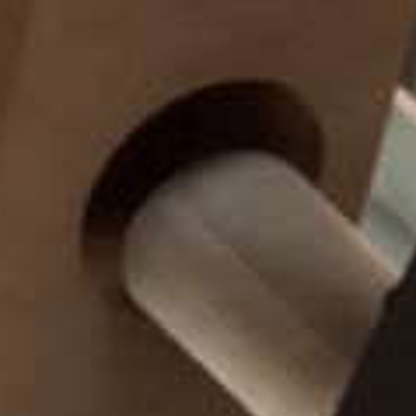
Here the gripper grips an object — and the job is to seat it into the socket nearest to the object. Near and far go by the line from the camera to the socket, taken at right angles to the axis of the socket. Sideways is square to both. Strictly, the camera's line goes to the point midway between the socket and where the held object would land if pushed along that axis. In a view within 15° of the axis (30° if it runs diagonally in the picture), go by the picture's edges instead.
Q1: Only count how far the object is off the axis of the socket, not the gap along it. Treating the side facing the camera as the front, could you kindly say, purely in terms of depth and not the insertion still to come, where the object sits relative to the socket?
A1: Behind it
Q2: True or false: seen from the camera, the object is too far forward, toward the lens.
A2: False
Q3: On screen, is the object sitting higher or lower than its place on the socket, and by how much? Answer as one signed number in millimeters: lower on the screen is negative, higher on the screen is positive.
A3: -1.5 mm
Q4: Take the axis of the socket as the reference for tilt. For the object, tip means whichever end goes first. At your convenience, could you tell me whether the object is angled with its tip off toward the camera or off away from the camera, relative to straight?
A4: Away
